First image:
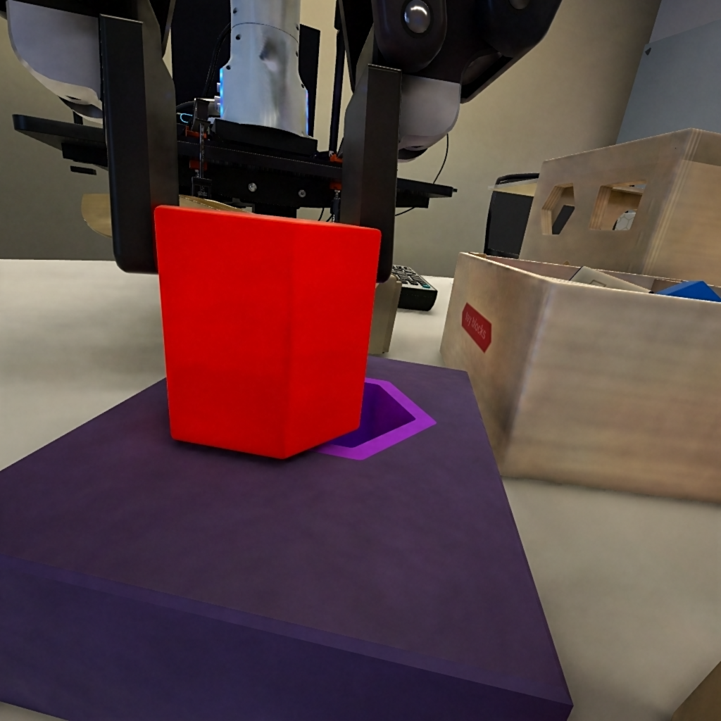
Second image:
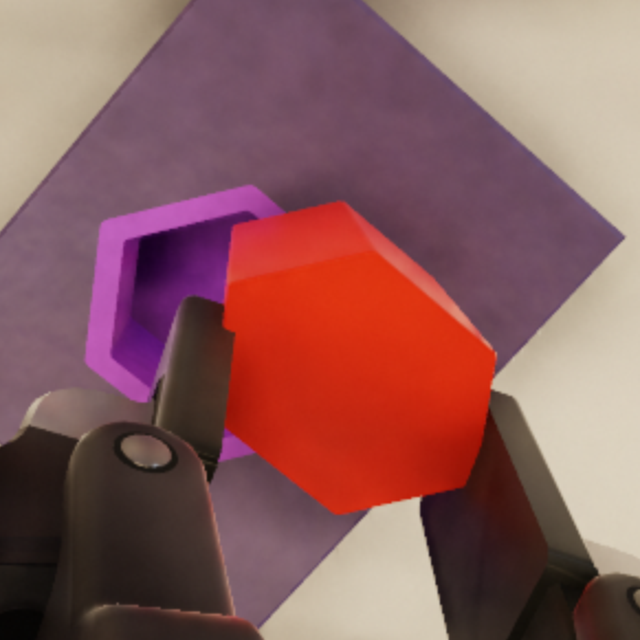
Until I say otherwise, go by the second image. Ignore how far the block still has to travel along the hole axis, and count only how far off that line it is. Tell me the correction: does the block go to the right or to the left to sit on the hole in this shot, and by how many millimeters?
To the left, 16.8 millimeters
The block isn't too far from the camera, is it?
No, it isn't.
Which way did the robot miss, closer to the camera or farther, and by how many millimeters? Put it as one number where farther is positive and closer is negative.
-4.2 mm
